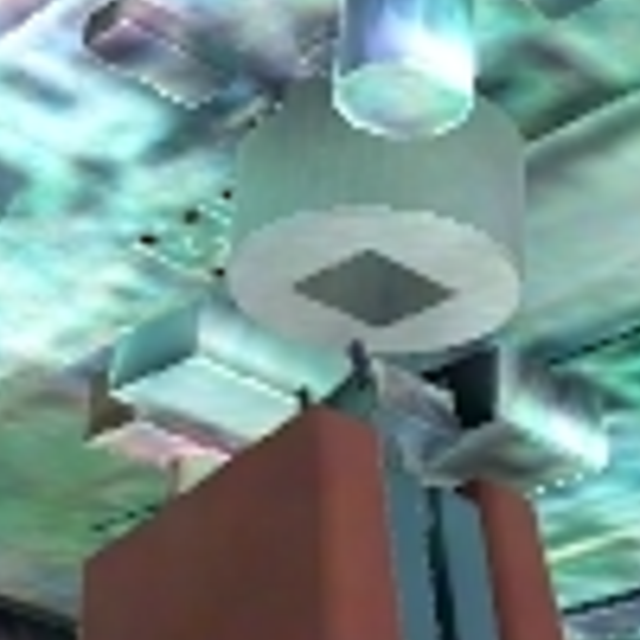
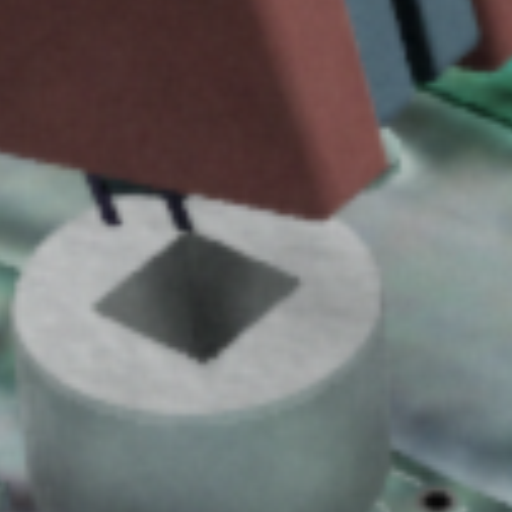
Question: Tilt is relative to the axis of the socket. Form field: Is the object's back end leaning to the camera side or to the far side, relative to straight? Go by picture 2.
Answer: The back end leans 12° to the far side.
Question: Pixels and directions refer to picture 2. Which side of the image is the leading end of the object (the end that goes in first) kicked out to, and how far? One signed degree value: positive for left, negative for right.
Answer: -16°
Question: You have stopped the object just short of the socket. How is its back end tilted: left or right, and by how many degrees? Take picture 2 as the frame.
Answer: Left, 16°
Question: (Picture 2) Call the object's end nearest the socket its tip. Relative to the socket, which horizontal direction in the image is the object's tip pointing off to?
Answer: Right
